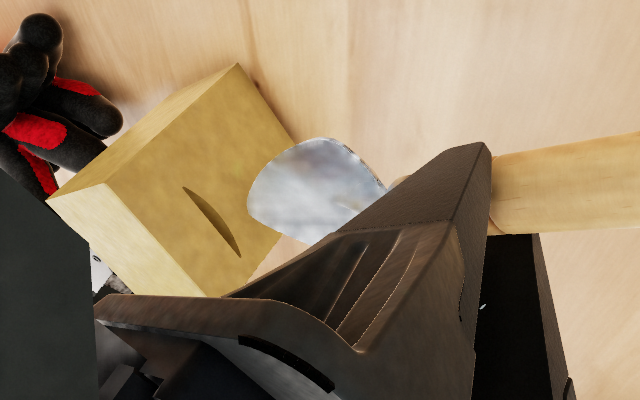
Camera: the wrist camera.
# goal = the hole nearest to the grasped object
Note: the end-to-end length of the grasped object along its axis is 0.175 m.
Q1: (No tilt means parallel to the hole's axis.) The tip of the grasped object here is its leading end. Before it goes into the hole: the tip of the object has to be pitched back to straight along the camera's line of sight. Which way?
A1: Toward the lens
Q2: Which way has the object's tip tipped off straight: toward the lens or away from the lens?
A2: Away from the lens, by 6°.
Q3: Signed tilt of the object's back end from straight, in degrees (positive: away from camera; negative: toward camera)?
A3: -6°
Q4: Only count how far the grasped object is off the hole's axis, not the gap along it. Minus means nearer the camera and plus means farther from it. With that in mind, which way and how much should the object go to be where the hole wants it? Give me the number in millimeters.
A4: +7.2 mm
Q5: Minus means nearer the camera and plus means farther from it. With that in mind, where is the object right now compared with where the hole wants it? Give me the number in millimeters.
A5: -7.2 mm
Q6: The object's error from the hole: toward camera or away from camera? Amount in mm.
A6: Toward camera, 7.2 mm.
